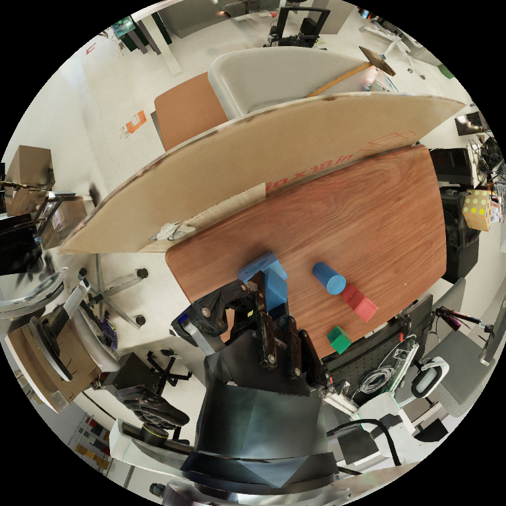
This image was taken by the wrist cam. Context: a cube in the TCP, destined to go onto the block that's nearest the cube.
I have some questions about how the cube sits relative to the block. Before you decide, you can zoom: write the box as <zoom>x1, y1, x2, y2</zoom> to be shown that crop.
<zoom>230, 220, 330, 320</zoom>
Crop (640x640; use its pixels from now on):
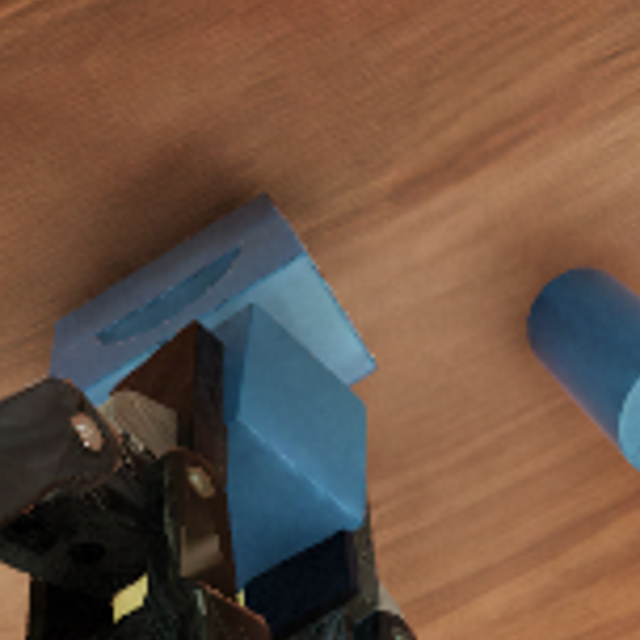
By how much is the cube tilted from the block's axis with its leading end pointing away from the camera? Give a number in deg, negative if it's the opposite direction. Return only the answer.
-15
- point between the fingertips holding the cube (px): [238, 425]
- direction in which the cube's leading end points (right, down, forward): [0.16, -0.52, 0.84]
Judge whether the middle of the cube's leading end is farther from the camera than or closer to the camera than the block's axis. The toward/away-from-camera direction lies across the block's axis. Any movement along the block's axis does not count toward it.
closer
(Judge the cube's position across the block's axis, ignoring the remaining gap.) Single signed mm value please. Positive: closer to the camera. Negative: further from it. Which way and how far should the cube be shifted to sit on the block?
-9
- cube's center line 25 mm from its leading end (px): [233, 499]
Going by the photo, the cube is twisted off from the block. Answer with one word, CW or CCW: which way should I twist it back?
CW
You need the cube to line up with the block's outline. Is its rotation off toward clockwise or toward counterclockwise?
It's off toward counterclockwise.
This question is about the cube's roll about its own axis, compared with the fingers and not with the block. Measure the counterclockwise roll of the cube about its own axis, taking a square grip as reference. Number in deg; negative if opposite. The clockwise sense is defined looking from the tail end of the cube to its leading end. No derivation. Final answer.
0
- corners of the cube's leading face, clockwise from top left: [129, 386], [253, 297], [369, 403], [244, 480]
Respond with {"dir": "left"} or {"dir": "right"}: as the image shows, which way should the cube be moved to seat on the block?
{"dir": "left"}
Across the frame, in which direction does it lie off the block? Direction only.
right
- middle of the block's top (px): [212, 393]
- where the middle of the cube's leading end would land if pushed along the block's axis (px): [234, 343]
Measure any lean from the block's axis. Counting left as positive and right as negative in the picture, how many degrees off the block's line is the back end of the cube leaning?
15°
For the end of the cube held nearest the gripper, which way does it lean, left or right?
left
